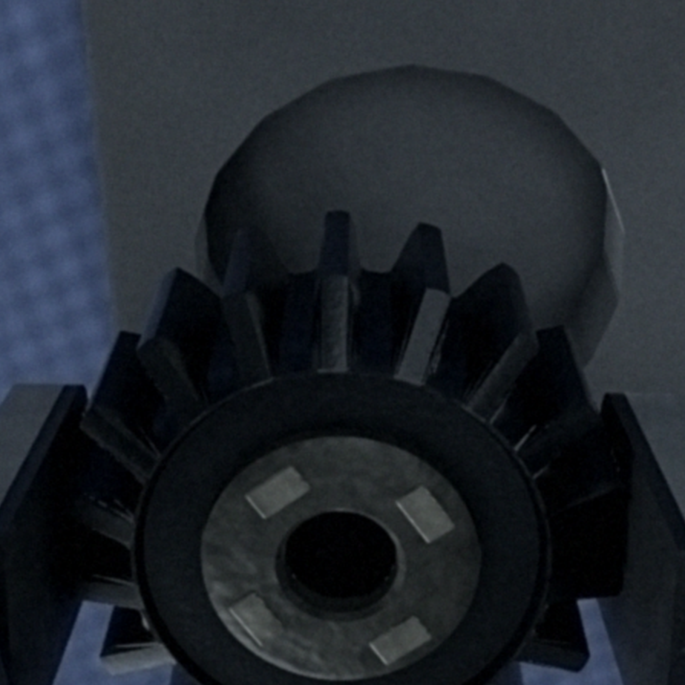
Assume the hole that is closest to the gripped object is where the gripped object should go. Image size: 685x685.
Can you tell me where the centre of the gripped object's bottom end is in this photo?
(343, 450)

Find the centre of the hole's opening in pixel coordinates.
(408, 269)

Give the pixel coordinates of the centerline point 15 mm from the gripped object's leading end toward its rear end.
(341, 523)

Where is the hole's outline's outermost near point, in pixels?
(403, 64)

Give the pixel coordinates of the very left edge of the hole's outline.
(194, 277)

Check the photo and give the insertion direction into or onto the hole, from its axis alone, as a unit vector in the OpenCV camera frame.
[0.02, -0.45, 0.89]

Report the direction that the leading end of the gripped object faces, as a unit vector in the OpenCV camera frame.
[0.03, -0.34, 0.94]

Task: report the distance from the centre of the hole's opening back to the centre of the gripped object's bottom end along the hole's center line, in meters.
0.037

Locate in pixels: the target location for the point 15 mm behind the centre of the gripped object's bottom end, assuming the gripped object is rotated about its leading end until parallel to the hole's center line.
(342, 539)

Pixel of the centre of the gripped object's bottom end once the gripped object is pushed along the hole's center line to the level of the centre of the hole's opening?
(344, 283)

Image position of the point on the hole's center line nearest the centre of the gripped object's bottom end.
(421, 434)

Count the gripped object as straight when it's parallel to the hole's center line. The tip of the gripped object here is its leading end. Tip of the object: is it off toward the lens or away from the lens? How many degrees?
Away from the lens, 6.8°

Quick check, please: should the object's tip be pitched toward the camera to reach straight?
Yes

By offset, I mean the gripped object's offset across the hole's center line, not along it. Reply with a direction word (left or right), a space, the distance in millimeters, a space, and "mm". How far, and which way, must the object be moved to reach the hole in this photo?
right 8 mm

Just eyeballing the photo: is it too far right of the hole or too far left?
It's too far left.

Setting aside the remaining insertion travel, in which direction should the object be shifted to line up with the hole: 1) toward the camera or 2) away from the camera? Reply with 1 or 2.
1

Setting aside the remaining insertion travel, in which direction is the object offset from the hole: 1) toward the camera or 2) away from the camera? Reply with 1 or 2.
2
